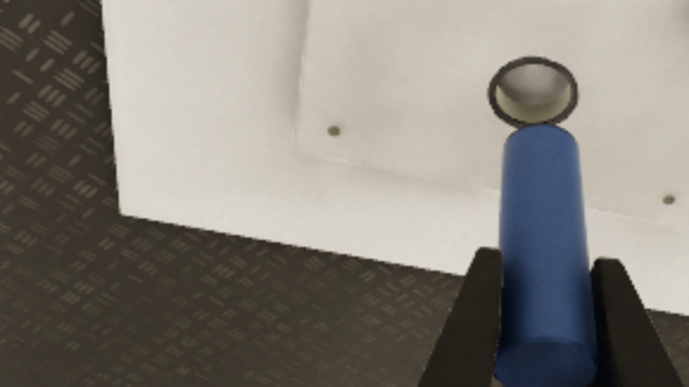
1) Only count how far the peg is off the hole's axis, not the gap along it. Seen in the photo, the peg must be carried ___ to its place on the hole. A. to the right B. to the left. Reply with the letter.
B
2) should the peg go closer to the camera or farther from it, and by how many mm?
farther from the camera, 3.7 mm
